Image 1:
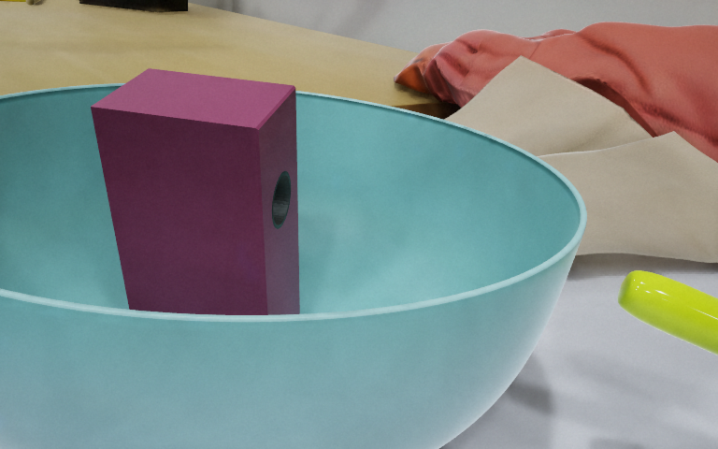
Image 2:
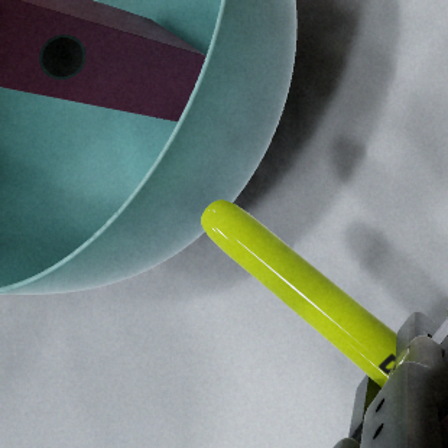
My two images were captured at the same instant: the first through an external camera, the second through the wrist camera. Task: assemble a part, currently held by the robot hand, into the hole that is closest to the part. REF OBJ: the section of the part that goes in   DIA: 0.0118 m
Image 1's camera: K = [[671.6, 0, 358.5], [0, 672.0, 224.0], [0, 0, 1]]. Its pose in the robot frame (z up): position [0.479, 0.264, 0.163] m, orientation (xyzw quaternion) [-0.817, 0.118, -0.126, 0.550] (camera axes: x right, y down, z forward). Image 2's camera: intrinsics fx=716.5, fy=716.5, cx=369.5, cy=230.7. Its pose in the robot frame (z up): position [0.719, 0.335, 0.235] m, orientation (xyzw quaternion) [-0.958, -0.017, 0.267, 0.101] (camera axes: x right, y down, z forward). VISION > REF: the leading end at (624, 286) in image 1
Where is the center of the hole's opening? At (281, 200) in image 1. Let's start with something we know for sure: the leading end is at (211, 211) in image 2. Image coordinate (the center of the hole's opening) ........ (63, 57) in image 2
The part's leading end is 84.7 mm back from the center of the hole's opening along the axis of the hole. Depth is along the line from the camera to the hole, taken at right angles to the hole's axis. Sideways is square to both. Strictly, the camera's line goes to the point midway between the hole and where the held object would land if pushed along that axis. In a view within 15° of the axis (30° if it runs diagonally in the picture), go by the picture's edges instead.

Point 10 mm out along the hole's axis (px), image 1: (319, 205)
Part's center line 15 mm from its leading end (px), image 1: (688, 314)
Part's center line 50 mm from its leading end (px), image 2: (354, 329)
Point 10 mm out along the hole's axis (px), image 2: (77, 69)
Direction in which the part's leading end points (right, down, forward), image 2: [-0.76, -0.58, 0.30]
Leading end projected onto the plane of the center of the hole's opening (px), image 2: (65, 85)
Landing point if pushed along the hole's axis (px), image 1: (270, 230)

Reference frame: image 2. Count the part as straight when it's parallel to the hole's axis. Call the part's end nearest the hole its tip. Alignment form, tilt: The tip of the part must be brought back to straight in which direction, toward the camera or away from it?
The tip must be brought back 15° away from the camera.

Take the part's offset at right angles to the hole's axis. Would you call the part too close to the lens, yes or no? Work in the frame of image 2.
No
